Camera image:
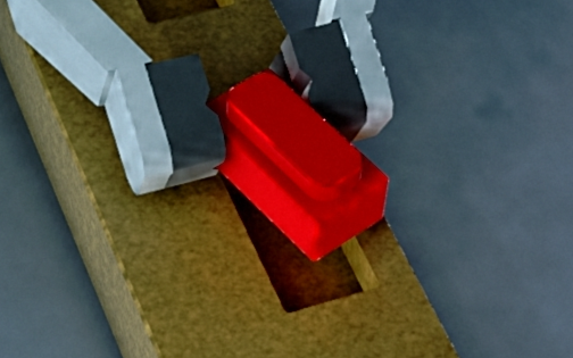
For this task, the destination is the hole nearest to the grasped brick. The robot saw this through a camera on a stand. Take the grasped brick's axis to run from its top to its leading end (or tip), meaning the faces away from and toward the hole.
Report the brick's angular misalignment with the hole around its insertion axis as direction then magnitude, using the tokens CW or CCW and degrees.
CCW 19
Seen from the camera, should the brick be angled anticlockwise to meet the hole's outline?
No
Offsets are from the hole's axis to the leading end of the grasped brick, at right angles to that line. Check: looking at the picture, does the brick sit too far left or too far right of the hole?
Too far left
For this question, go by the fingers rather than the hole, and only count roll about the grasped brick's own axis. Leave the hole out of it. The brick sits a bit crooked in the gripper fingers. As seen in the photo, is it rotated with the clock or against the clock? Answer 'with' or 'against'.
against
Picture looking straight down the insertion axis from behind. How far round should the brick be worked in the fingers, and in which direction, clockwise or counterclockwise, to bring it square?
20° clockwise
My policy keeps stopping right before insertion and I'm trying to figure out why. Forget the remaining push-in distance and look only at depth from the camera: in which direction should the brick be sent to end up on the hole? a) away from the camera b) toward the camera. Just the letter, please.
b
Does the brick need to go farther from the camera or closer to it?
Closer to the camera, by 3.2 mm.
